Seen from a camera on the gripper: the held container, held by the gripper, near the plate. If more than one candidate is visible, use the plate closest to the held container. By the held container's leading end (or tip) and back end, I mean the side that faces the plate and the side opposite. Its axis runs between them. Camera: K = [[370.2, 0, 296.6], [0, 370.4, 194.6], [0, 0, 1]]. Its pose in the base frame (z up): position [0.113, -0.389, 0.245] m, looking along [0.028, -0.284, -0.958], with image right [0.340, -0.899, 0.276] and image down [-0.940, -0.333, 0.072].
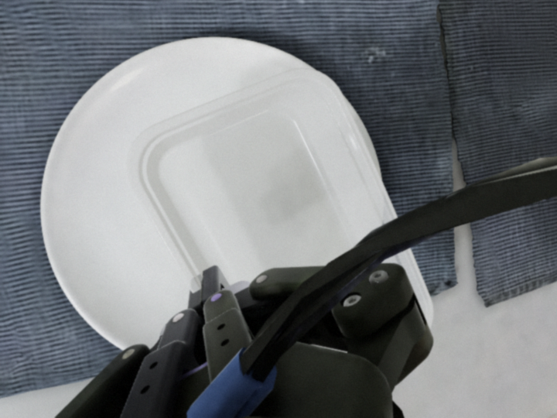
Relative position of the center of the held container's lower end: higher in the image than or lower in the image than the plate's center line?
Lower
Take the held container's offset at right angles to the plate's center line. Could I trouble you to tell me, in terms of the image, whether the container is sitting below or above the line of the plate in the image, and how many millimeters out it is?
Below, 14 mm
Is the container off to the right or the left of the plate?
It's off to the right.
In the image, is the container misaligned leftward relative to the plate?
No
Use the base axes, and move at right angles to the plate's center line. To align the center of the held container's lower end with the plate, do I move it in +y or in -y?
+y
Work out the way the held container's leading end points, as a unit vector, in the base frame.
[0.01, 0.03, -1.00]
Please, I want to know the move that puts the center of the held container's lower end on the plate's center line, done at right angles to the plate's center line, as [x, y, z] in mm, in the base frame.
[4.4, 27.3, 0.0]
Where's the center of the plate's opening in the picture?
(231, 209)
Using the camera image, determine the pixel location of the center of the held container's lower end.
(274, 232)
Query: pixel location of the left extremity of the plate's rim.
(47, 214)
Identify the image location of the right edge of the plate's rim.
(376, 204)
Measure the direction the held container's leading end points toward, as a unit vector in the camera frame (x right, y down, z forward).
[-0.30, -0.09, 0.95]
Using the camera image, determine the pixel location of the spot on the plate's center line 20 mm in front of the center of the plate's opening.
(235, 213)
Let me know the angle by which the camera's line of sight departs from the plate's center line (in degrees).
9°
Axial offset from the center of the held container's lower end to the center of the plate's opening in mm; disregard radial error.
Can't tell exactly from nearly end-on: about 0 to 18 mm. A look from the side would settle it.
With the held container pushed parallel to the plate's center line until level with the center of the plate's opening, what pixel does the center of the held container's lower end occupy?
(272, 230)
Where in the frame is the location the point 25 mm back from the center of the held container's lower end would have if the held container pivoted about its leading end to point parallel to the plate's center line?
(285, 240)
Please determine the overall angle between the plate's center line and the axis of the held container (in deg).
2°
